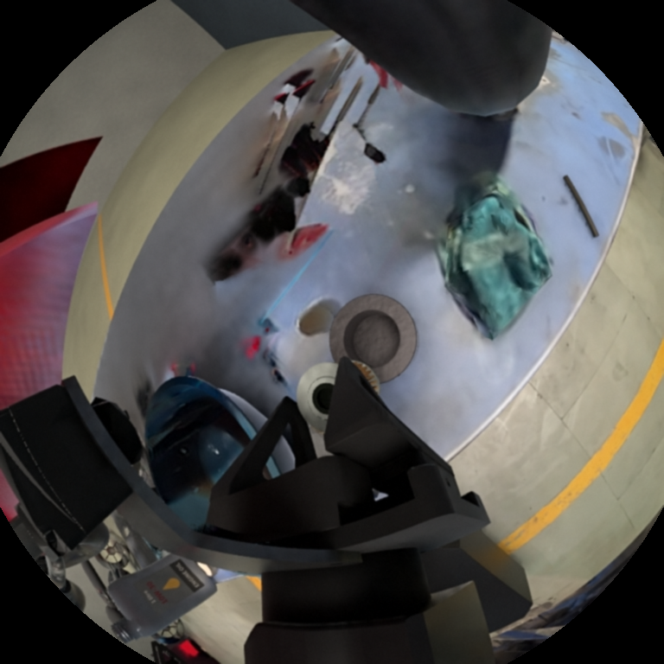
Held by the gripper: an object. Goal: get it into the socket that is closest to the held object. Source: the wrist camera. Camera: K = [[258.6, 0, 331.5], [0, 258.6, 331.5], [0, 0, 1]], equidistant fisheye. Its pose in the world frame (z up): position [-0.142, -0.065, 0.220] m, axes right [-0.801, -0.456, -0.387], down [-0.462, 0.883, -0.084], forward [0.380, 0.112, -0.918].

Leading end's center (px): (352, 388)
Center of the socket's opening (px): (371, 338)
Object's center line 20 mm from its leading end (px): (343, 392)
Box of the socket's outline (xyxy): [343, 309, 400, 368]
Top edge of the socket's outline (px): (367, 310)
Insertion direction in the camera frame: [0.39, 0.08, 0.92]
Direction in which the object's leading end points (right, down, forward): [0.38, 0.08, 0.92]
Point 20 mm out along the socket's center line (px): (363, 337)

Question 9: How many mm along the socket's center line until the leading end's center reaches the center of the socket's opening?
Can't tell exactly from nearly end-on: probably 0 to 20 mm. A look from the side would settle it.
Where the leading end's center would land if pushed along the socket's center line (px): (353, 388)

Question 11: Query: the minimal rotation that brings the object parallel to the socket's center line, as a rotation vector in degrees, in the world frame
[0, 1, 0]

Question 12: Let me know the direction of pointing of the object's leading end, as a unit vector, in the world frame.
[0.01, 0.00, -1.00]

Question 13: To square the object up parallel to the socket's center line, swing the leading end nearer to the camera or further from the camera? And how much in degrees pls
Nearer, 0.7°

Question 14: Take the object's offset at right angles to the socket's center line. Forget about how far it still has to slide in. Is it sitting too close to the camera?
No

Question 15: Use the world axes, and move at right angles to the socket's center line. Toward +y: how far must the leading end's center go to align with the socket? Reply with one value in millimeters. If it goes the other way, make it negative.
-39.6

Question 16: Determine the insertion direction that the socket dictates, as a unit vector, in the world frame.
[0.00, 0.00, -1.00]
